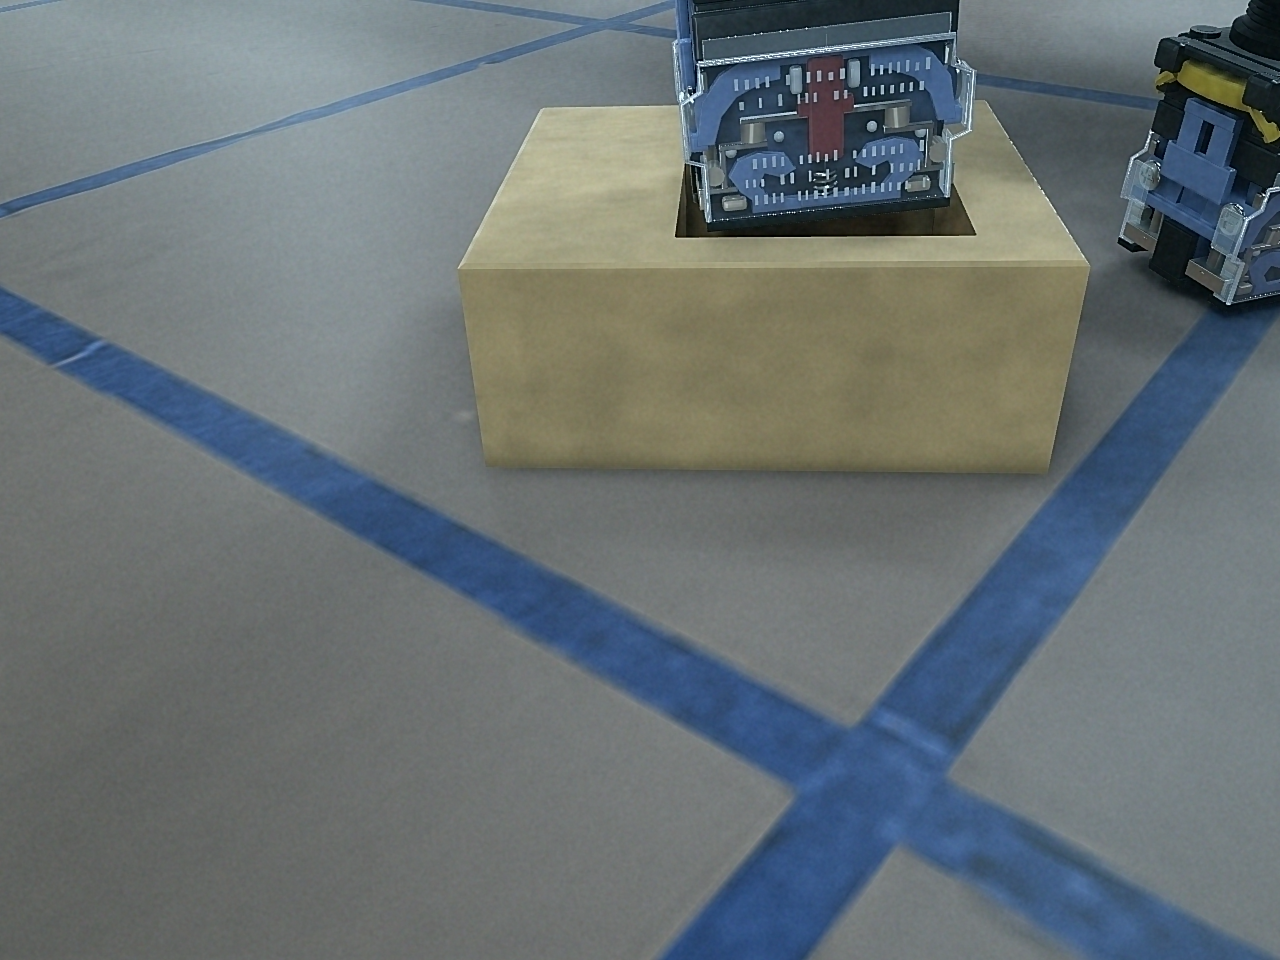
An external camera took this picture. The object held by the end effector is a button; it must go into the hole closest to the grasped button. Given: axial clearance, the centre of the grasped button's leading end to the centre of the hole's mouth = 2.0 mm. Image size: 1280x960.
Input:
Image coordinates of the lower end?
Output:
(813, 180)
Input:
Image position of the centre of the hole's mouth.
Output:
(817, 193)
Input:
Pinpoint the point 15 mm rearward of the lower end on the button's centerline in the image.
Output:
(811, 71)
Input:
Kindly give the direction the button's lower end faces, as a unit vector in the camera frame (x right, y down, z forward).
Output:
[0.11, 0.80, 0.59]
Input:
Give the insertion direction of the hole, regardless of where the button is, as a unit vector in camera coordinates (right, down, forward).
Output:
[0.04, 0.82, 0.57]
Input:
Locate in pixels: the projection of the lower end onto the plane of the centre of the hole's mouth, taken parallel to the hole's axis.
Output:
(812, 194)
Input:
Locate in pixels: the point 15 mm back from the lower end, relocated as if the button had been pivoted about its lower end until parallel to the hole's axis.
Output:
(818, 70)
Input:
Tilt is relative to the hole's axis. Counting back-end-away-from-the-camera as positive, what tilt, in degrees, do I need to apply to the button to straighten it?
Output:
2 degrees
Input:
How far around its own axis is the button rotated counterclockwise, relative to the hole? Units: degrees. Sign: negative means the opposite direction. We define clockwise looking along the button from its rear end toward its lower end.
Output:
5
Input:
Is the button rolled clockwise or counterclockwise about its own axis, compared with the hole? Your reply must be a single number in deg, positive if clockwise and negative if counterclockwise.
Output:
-5
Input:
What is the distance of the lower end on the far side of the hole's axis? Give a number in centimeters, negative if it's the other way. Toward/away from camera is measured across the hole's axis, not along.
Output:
-0.01
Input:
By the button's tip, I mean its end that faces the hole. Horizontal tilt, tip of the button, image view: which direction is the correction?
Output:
Left
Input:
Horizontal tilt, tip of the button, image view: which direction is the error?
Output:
Right
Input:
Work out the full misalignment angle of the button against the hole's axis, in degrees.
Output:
4
